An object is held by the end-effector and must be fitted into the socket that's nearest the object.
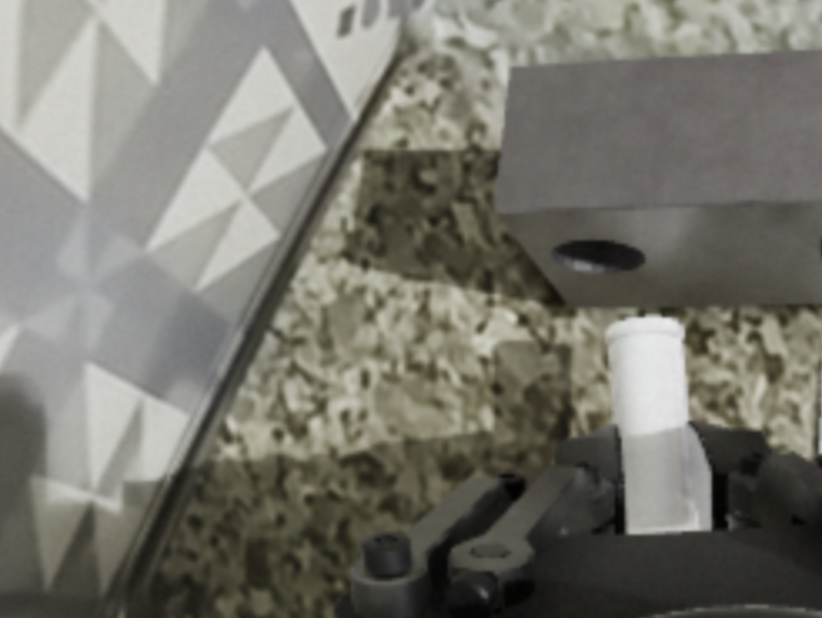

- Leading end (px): (644, 327)
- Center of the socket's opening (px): (598, 257)
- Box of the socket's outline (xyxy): [550, 240, 646, 272]
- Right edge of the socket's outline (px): (646, 259)
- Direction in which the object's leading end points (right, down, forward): [-0.06, -0.89, 0.45]
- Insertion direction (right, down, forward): [0.06, -0.91, 0.42]
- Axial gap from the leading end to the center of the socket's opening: 16.4 mm
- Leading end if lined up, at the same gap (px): (594, 322)
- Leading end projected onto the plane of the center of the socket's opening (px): (646, 263)
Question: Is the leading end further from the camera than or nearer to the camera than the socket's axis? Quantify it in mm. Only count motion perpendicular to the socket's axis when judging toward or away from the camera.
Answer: Can't tell exactly from this view: probably between 1.0 mm further and 11.0 mm further. A closer look or another angle would help.
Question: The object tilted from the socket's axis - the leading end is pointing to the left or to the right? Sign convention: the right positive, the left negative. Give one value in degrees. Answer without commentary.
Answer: -7
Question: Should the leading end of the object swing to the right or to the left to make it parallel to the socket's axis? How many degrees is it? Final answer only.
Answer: Right, 7 degrees
